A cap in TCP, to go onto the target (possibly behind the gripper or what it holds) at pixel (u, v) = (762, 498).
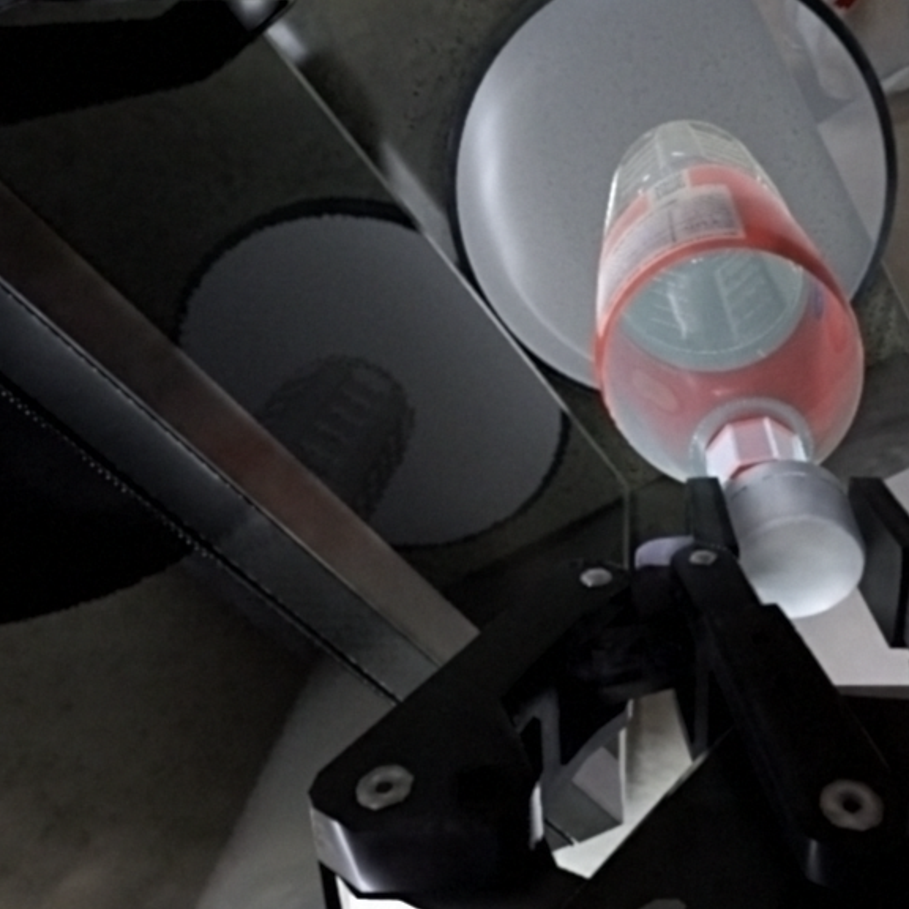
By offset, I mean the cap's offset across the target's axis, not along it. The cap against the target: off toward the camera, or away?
away
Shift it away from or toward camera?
Toward
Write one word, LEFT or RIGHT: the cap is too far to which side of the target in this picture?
RIGHT
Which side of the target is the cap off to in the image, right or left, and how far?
Right, 3.3 mm
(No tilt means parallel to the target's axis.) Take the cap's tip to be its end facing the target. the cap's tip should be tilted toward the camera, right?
no
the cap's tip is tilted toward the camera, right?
yes
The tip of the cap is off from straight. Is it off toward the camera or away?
toward
